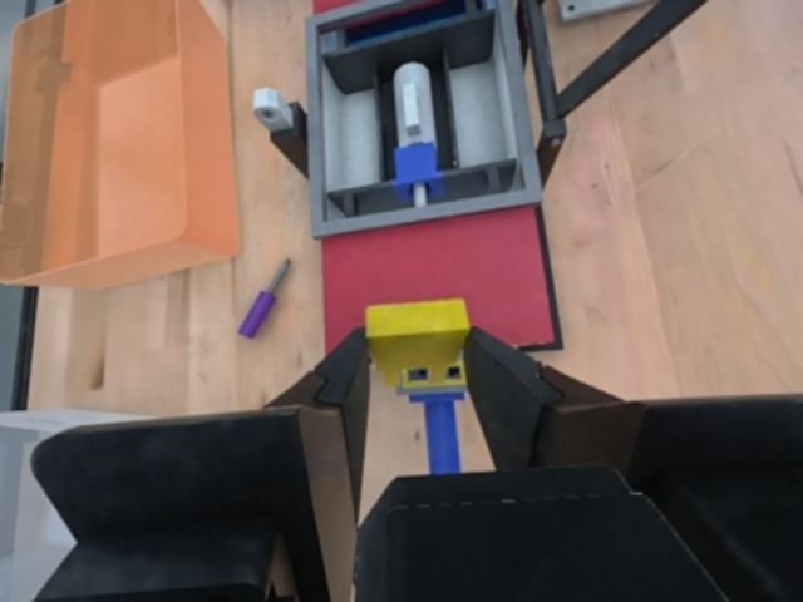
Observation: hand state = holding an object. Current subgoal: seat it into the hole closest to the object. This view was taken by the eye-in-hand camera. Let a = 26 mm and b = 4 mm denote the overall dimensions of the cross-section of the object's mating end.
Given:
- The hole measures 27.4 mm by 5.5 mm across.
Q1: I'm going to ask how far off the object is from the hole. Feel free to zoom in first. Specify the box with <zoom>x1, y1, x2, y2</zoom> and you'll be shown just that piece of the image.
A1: <zoom>210, 290, 490, 570</zoom>
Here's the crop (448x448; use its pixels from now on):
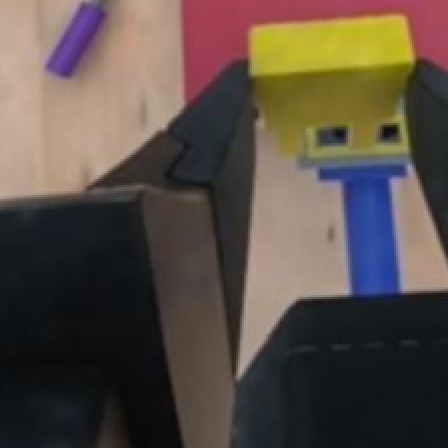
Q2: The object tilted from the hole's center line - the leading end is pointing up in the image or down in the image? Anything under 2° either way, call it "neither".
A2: down
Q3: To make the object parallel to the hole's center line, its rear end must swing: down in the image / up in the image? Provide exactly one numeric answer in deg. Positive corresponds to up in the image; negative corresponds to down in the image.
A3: -23
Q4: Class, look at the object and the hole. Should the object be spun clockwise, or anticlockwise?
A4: clockwise
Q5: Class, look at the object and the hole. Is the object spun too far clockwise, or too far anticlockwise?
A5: anticlockwise
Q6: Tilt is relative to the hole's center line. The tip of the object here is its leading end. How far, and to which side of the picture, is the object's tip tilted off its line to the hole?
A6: 10° to the left
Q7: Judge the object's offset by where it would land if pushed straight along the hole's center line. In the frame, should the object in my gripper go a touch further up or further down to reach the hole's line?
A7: up
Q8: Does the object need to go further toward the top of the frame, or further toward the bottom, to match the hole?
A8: Further toward the top
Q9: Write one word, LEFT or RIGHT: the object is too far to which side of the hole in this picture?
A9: LEFT
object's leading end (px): (325, 149)
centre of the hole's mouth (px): (357, 135)
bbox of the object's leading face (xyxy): [281, 141, 369, 158]
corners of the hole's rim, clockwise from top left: (314, 128), (399, 122), (401, 142), (316, 148)
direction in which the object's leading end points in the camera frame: [0.02, 0.53, 0.85]
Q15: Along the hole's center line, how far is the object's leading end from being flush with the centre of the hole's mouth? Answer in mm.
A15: Hard to tell when looking along the axis: probably 22 to 41 mm. A look from the side would help.
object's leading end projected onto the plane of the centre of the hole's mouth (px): (340, 142)
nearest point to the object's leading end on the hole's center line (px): (345, 141)
